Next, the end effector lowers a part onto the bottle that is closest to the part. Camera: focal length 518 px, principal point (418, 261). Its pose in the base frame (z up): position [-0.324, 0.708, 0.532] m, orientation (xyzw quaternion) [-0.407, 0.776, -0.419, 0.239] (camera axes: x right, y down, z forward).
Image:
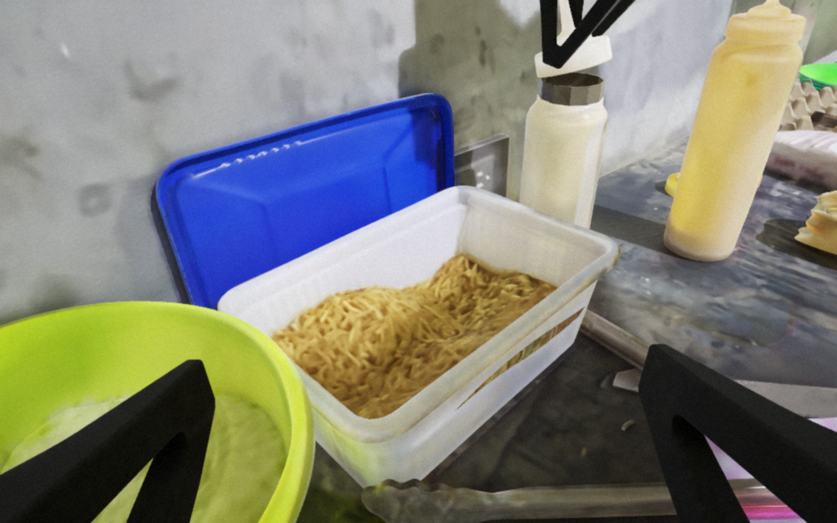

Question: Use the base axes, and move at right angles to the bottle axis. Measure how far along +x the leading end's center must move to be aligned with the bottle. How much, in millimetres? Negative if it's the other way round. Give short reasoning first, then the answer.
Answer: Move right ≈ -0.6 mm, along [-0.76, -0.65, 0.00]
Move to the far side ≈ -0.4 mm, along [0.65, -0.76, 0.00]
x: -0.6 × -0.76 + -0.4 × 0.65 = 0.2 mm
Answer: +0.2
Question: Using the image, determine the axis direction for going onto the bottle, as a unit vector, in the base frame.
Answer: [0.00, 0.00, -1.00]
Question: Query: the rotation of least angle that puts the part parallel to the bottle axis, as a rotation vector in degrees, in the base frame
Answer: [6, -16, 0]
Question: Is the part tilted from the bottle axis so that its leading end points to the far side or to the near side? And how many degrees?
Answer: Near side, 6 deg
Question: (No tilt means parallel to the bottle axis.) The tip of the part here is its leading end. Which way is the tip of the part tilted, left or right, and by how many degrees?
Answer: Right, 16 degrees
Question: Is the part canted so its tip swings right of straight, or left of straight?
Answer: Right
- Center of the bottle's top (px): (571, 79)
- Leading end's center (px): (574, 68)
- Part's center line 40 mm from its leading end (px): (565, 13)
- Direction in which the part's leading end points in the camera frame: [0.27, 0.89, 0.36]
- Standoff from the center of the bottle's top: 8.3 mm
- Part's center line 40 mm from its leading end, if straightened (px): (581, 12)
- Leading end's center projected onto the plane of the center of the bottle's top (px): (572, 79)
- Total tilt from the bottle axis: 17 deg
